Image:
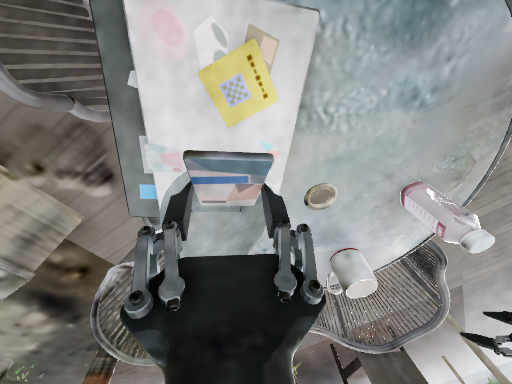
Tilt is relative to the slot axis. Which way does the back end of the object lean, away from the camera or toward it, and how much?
Toward the camera, 2 degrees.
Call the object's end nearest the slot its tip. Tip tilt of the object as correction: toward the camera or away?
As correction, the tip should be tilted 2° toward the camera.
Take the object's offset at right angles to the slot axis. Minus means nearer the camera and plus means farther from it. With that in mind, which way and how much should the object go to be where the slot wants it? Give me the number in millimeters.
+2 mm
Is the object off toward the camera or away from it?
toward
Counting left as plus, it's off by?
-15 mm
